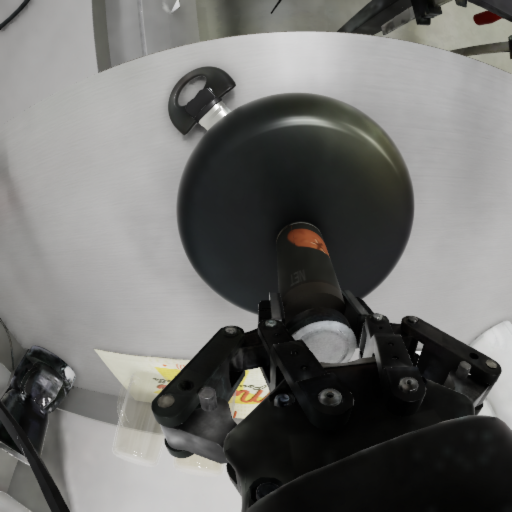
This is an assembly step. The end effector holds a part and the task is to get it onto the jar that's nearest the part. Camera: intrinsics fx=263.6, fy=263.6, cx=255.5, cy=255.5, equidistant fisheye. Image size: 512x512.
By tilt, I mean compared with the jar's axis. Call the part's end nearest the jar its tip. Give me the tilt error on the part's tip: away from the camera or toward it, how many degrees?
Away from the camera, 10°
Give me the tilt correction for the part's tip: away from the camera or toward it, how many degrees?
Toward the camera, 10°
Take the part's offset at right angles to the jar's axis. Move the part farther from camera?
No
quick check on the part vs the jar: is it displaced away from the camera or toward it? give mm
away from the camera, 3 mm
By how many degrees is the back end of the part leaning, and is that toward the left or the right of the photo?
5°, toward the right.
